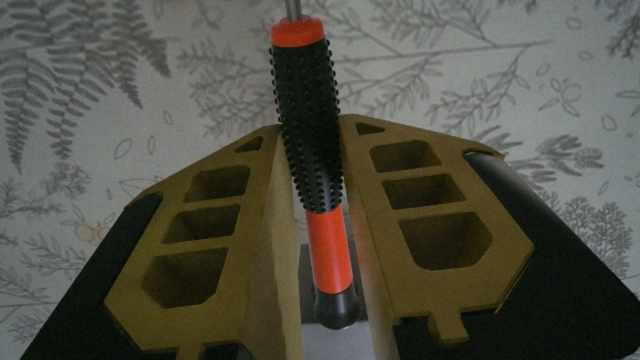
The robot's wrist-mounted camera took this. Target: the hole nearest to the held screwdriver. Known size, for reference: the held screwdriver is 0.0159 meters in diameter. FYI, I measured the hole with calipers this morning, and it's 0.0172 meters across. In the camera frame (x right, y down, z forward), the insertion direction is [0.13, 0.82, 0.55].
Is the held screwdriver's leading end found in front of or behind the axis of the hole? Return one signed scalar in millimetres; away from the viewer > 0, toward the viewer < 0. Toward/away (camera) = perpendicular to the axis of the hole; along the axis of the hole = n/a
-9.6
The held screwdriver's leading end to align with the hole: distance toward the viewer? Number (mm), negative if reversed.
-9.6
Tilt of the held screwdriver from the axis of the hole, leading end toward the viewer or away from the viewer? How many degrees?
Away, 3°
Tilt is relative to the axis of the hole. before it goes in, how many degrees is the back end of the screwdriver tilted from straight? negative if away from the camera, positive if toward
+3°
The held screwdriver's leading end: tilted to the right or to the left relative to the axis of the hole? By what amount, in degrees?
0°
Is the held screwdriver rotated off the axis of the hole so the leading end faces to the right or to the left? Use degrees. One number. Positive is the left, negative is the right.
0
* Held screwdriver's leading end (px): x=337, y=311
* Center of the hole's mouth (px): x=333, y=290
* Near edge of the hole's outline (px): x=337, y=309
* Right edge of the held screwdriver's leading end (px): x=361, y=307
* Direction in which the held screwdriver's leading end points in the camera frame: [0.11, 0.79, 0.60]
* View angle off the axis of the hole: 41°
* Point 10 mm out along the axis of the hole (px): x=330, y=270
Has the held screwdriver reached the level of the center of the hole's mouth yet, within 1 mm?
Yes
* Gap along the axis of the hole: 0.5 mm
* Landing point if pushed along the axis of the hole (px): x=338, y=312
